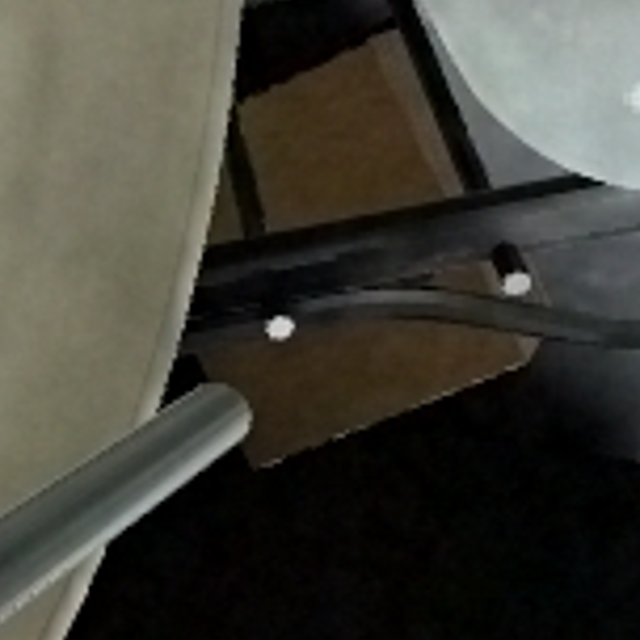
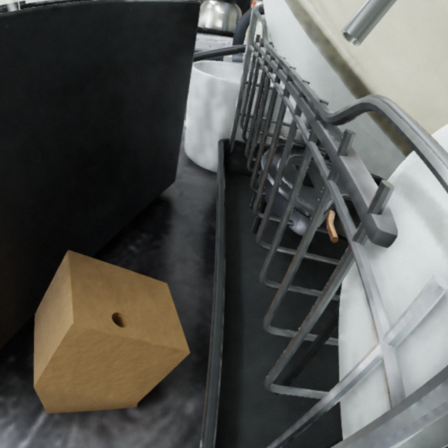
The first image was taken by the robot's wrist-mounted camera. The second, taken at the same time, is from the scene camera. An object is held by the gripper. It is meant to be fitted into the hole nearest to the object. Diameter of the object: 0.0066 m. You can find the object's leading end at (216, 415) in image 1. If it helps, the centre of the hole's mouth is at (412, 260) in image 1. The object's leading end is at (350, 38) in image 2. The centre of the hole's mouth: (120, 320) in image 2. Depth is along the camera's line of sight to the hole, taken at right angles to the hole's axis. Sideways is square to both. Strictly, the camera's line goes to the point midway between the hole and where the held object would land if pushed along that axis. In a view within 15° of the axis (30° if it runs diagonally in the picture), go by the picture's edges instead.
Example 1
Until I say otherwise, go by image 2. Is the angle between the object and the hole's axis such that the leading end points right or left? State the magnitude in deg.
1 degree left
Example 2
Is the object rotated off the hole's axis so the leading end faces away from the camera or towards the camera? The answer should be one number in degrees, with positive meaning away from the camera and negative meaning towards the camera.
-2
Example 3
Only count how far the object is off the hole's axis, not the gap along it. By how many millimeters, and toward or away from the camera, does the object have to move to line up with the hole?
1.8 mm toward the camera.
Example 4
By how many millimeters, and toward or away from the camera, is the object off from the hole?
1.8 mm away from the camera.
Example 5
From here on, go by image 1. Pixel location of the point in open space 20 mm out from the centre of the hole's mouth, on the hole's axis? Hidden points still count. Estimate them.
(392, 281)
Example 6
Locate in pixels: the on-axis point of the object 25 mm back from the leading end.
(142, 467)
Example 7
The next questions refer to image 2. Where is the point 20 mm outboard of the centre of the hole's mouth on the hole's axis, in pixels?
(148, 283)
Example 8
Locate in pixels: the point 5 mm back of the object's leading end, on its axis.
(358, 27)
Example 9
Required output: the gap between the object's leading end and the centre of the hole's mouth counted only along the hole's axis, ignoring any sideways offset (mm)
123.2
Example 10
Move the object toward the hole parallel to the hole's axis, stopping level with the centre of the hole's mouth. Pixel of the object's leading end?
(126, 320)
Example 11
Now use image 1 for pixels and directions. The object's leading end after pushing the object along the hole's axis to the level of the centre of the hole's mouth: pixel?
(402, 245)
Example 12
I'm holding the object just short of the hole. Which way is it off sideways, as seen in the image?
Left.
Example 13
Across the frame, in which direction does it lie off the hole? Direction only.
left
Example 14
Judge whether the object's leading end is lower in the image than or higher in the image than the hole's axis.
Higher
